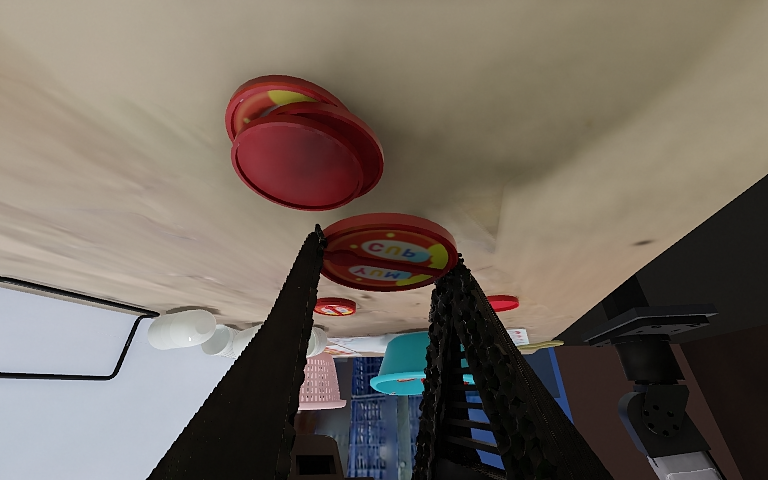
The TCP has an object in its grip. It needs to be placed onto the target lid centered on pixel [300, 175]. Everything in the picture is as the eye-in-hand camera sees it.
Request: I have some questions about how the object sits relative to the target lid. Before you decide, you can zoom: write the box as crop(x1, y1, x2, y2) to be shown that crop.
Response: crop(240, 0, 690, 450)
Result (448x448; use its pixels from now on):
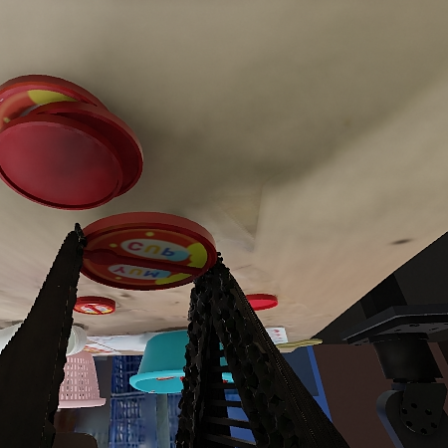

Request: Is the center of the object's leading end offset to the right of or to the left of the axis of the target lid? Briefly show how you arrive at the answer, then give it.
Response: Leading end at [144, 254], target lid at [60, 174]
Gap along the axis ≈ 32.5 mm
Pushed straight on, it lands at [144, 183]
Its miss has a component of 85.2 px right
Scale that way ≈ 2.49 px/mm
Offset = 85.2 / 2.49 = 34.2 mm
So: Right

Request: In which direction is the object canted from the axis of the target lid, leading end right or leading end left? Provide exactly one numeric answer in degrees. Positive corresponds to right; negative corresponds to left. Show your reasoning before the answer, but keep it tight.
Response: Leading end at [144, 254]
10 mm back along its center line: [144, 280]
If it were straight, that would be at [144, 280]
The difference has a component of 0.2 px left
At about 2.89 px/mm, that's 0.2 / 2.89 = 0.1 mm
Its back end leans asin(0.1 / 10) = 1° that way, so its leading end points right
So: +1

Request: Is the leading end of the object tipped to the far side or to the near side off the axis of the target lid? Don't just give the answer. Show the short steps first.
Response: If it were straight, the object would be seen about 65° from end-on
It's seen about 61° from end-on
Its back end leans 65 - 61 = 4° to the near side, so its leading end points to the far side
So: Far side
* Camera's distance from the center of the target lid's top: 11.7 cm
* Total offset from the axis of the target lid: 34.2 mm
